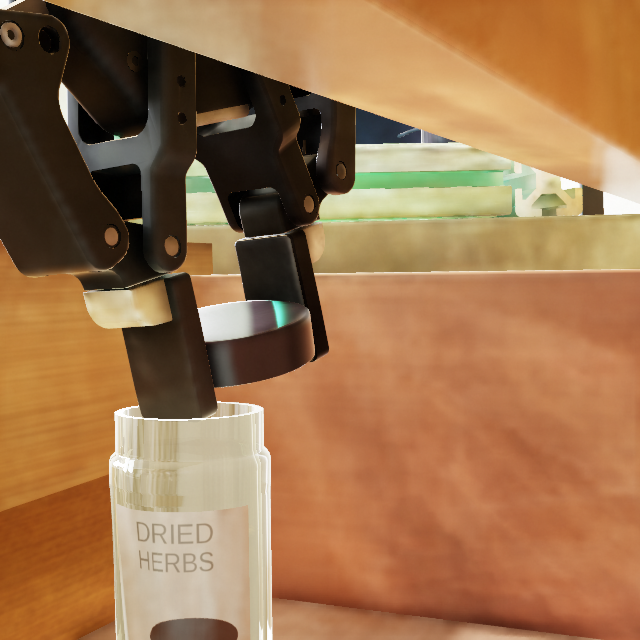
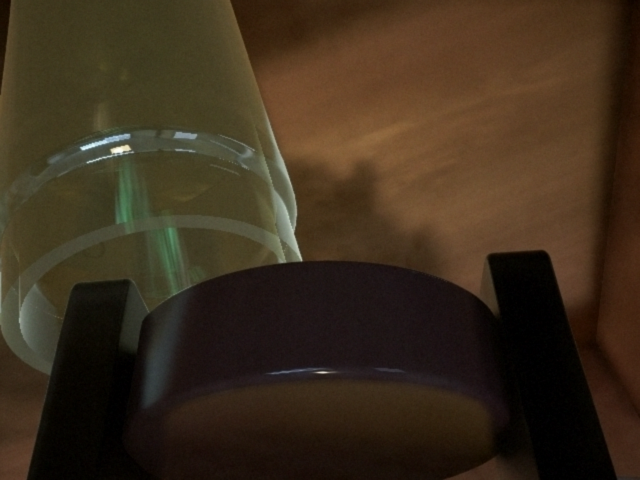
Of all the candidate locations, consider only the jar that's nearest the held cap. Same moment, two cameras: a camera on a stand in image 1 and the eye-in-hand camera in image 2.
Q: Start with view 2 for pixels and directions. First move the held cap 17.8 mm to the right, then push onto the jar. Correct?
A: Not yet. That move goes the wrong way. Tilt the held cap's rear end 12° to the right and 4° toward the viewer, pivoting on its leading end. Shift the held cap 17.8 mm to the left. Then guide it straight on.
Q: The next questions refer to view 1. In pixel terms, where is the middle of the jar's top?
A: [189, 409]
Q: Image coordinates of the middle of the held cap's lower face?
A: [235, 362]
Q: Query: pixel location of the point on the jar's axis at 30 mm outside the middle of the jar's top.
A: [185, 294]
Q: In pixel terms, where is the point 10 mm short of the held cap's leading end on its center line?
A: [230, 327]
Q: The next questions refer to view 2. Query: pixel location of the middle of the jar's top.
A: [163, 314]
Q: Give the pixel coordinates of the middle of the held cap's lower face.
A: [317, 354]
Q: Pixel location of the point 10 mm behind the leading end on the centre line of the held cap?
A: [320, 434]
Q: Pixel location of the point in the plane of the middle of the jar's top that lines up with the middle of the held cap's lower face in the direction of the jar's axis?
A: [296, 282]
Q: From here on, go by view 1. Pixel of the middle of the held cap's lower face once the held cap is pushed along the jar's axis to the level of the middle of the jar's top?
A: [236, 402]
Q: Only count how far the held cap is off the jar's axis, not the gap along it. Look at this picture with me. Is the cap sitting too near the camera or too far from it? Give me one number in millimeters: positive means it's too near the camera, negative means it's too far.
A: -12.6 mm
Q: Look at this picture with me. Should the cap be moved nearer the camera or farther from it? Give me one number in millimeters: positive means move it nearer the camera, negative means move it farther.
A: +12.6 mm
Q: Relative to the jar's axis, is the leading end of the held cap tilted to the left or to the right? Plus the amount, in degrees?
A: Right, 6°
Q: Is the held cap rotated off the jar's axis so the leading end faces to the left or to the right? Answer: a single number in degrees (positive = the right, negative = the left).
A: 6
